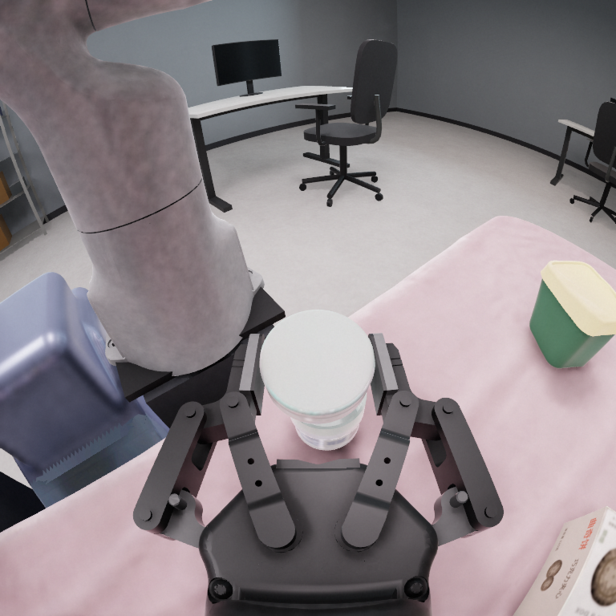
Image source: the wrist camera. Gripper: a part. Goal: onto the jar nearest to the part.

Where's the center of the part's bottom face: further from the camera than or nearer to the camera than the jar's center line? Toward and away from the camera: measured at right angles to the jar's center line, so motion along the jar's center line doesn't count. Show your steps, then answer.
Bottom at (317, 372), jar at (326, 392)
Gap along the axis ≈ 32.8 mm
Pushed straight on, it lands at (319, 402)
Its miss has a component of 9.9 px nearer to the camera
Scale that way ≈ 1.39 px/mm
Offset = 9.9 / 1.39 = 7.1 mm
Final answer: Nearer

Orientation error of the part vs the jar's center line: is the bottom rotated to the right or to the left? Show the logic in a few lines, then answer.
Bottom at (317, 372)
20 mm back along its center line: (317, 357)
If it were straight, that would be at (315, 349)
The difference has a component of 1.5 px to the right
At about 2.11 px/mm, that's 1.5 / 2.11 = 0.7 mm
Its top leans asin(0.7 / 20) = 2° that way, so its bottom points to the left
Final answer: Left

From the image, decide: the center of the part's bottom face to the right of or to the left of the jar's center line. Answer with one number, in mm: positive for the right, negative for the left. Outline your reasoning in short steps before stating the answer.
Bottom at (317, 372), jar at (326, 392)
Gap along the axis ≈ 32.8 mm
Pushed straight on, it lands at (319, 402)
Its miss has a component of 7.4 px to the left
Scale that way ≈ 1.62 px/mm
Offset = 7.4 / 1.62 = 4.6 mm
Final answer: -4.6

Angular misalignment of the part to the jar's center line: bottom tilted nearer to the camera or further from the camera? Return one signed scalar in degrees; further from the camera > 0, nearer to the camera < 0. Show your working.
If it were straight, the part would be seen about 34° from end-on
It's seen about 22° from end-on
Its top leans 34 - 22 = 12° nearer to the camera, so its bottom points further from the camera
Final answer: 12

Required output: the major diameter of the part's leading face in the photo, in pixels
104

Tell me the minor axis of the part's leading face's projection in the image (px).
95

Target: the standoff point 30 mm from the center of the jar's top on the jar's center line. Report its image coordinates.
(325, 364)

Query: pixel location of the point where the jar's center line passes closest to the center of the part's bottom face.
(325, 361)

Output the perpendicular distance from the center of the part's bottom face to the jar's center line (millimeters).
8.5
